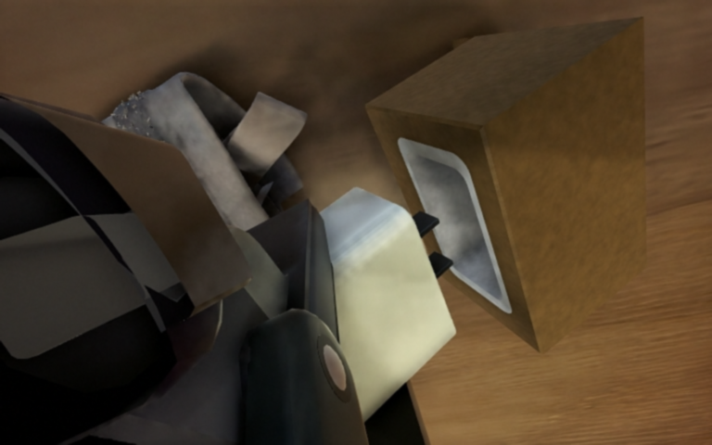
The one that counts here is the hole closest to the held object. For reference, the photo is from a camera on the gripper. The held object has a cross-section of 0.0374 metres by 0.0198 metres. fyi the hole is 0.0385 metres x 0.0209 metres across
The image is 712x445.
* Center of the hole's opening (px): [455, 228]
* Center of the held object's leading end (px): [437, 237]
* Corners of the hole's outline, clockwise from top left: [403, 149], [462, 170], [505, 305], [450, 265]
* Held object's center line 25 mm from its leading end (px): [352, 309]
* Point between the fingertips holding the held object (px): [318, 305]
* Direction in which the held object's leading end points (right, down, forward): [0.76, -0.58, 0.28]
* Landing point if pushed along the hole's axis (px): [456, 223]
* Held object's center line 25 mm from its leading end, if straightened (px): [346, 303]
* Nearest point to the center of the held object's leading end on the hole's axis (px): [436, 241]
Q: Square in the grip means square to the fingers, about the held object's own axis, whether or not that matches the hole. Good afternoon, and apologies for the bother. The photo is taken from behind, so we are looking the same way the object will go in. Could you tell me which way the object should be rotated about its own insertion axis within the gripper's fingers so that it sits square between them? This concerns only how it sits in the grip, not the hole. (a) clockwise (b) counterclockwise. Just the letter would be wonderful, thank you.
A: b
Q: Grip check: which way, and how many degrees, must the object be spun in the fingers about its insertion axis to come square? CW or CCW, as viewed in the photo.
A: CCW 8.2°
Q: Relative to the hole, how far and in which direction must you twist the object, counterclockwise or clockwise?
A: Twist it 2.4° counterclockwise.
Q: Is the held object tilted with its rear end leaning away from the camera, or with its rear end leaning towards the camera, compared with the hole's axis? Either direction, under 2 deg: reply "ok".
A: Towards
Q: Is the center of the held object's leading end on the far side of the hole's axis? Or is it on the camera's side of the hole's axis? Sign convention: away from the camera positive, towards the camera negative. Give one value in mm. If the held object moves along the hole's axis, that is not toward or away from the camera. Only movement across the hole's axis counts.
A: -2.3
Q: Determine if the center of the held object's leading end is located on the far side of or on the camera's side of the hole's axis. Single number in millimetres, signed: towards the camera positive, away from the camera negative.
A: 2.3
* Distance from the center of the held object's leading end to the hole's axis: 2.4 mm
